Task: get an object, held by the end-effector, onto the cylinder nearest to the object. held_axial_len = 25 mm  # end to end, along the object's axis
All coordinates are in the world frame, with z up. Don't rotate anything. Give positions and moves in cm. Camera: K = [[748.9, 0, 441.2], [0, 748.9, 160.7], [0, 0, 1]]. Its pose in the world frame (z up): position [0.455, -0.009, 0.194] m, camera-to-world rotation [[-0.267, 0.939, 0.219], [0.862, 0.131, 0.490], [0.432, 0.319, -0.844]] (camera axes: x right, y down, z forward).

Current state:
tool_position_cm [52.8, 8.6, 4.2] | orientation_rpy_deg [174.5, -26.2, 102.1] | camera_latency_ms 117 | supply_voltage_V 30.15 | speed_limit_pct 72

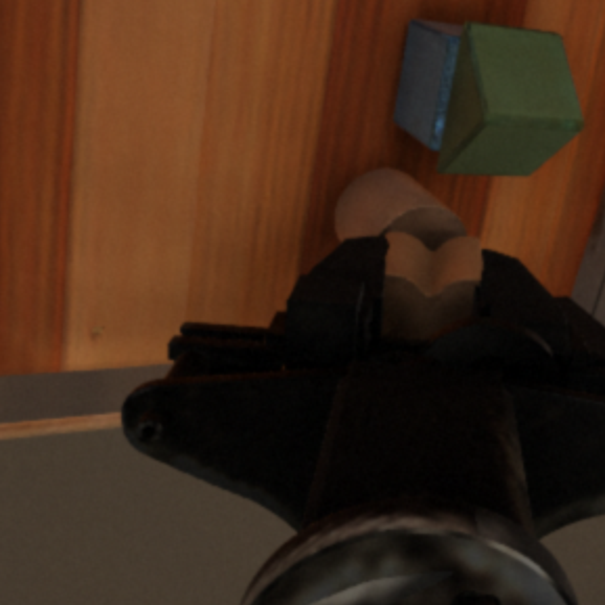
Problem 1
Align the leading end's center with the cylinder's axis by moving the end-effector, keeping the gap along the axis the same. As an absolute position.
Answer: [52.5, 8.6, 4.2]

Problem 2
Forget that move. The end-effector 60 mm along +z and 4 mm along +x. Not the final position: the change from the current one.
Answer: [0.4, 0.0, 6.0]
